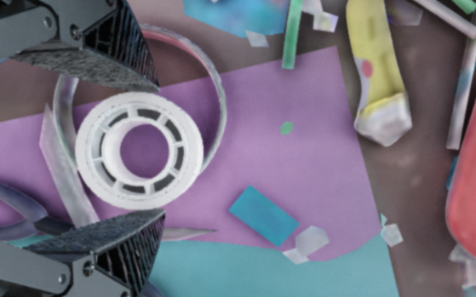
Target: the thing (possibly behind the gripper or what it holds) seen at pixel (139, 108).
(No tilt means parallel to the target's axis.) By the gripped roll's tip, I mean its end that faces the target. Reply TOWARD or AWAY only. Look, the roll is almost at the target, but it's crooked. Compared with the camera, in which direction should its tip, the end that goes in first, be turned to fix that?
TOWARD
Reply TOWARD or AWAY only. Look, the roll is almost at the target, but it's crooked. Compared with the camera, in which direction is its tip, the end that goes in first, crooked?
AWAY
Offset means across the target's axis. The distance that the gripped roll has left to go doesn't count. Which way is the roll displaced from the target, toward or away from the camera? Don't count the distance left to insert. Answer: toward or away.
toward
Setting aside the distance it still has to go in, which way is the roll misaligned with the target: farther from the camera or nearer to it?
Nearer
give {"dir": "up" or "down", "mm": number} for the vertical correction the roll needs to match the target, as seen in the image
{"dir": "up", "mm": 20.0}
